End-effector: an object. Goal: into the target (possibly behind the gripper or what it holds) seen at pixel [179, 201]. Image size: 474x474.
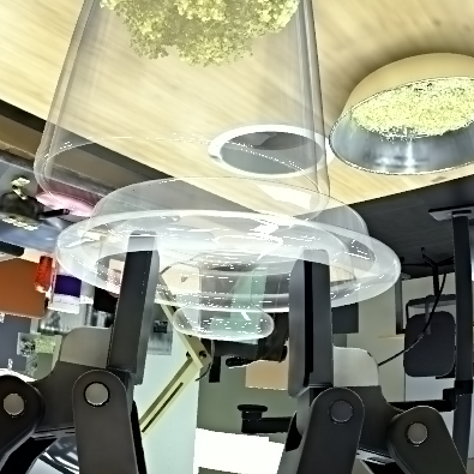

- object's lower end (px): (229, 231)
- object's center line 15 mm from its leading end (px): (225, 283)
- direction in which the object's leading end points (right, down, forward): [0.07, -0.86, 0.51]

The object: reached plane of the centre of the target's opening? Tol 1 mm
no
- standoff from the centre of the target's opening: 9.0 mm

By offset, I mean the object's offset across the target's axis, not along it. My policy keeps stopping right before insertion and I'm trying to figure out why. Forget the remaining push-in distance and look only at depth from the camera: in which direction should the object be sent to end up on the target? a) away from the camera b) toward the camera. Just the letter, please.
a

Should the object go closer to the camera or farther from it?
Farther

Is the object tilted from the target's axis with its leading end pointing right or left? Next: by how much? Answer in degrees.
0.8° right

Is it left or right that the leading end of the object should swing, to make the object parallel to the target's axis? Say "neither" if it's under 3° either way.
neither

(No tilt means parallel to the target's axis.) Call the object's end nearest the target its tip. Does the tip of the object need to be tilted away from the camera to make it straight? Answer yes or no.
no

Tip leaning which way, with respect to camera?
Away from the camera.
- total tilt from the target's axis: 3.5°
